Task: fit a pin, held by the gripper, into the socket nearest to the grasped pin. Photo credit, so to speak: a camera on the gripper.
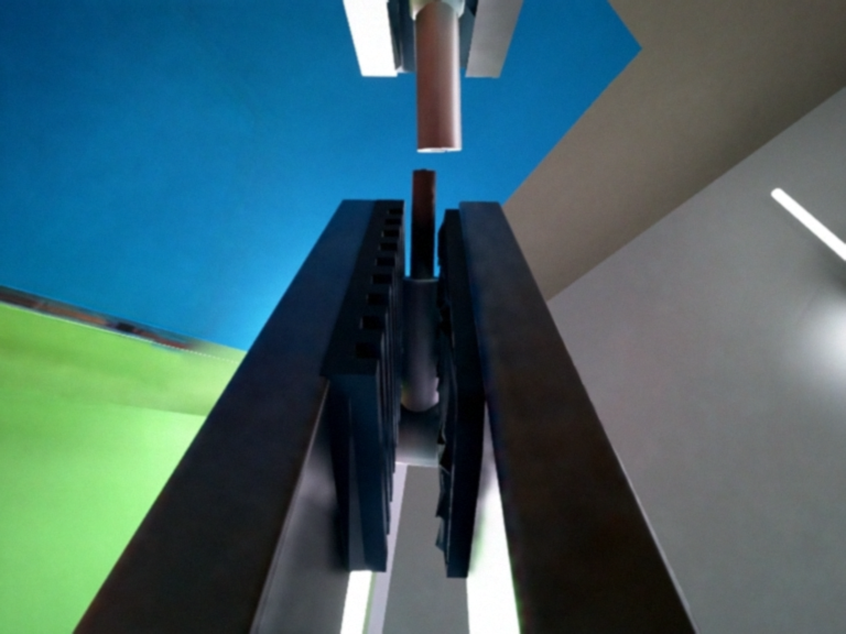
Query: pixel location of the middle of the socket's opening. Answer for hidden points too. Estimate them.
x=439, y=149
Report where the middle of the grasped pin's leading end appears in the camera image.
x=424, y=168
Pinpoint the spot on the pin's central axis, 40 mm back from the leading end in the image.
x=418, y=443
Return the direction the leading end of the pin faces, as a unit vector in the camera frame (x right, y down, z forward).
[0.02, -0.98, -0.21]
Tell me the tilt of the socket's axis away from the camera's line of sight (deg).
84°
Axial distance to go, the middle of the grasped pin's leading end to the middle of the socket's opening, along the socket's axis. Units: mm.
3.2 mm
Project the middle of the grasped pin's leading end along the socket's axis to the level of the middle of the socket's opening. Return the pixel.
x=424, y=143
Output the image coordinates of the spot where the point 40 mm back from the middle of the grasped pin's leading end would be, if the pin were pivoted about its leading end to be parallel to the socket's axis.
x=419, y=441
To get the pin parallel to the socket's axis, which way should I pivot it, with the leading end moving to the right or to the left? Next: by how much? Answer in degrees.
0°
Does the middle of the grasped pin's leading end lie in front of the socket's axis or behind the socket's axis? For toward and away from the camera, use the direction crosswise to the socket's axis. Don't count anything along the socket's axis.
in front
